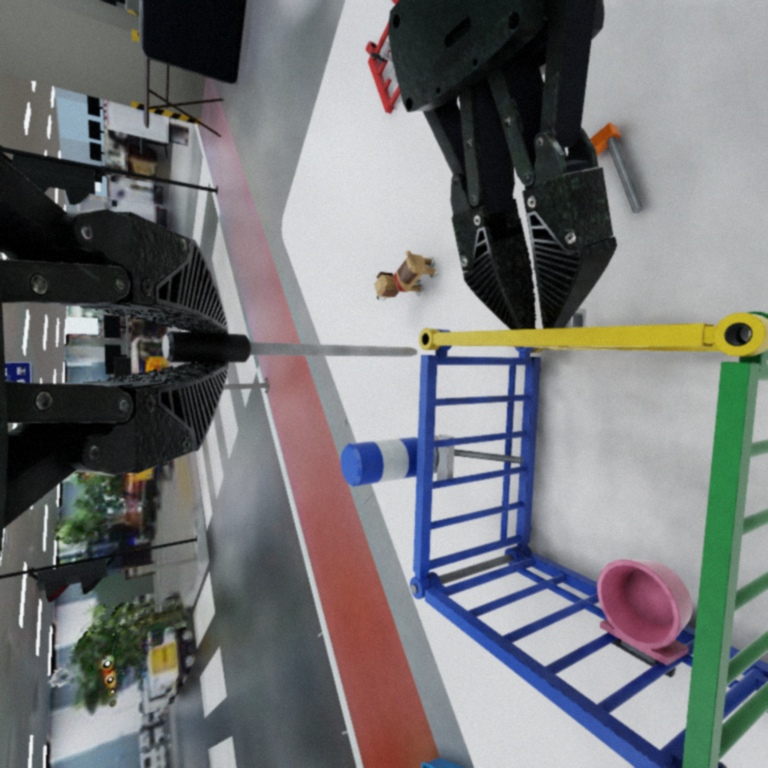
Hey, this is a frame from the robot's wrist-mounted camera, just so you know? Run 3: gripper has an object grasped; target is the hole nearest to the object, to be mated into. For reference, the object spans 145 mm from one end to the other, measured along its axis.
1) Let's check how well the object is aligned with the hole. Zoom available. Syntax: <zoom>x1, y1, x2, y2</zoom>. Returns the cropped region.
<zoom>360, 310, 460, 410</zoom>
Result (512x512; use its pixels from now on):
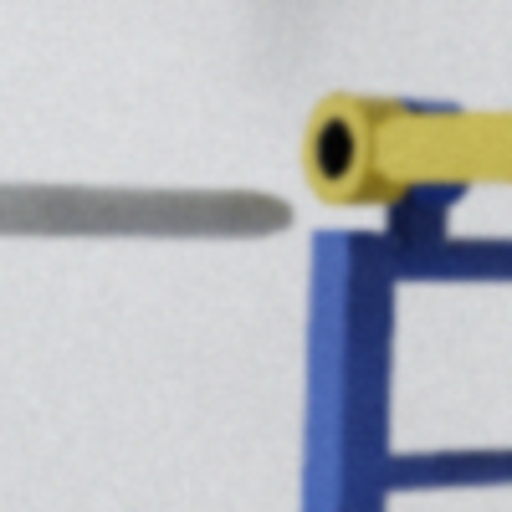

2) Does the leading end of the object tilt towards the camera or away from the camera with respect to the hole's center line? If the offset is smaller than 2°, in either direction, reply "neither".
away

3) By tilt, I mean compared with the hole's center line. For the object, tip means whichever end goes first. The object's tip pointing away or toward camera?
away

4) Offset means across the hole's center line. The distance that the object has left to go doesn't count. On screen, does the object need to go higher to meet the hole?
Yes

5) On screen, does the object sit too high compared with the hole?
No

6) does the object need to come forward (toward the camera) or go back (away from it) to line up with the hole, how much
back, 2 mm

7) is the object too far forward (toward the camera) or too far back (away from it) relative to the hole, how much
too far forward, 2 mm

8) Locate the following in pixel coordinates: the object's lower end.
(284,215)

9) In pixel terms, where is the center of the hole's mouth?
(334,149)

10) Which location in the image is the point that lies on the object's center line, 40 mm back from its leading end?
(26,210)

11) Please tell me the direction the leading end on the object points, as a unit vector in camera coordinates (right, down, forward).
[0.76, -0.03, 0.65]

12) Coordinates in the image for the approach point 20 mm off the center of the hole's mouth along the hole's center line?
(200,143)

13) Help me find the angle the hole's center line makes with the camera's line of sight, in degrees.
53°

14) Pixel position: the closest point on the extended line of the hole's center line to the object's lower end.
(278,146)

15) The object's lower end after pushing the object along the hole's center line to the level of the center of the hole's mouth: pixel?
(339,216)
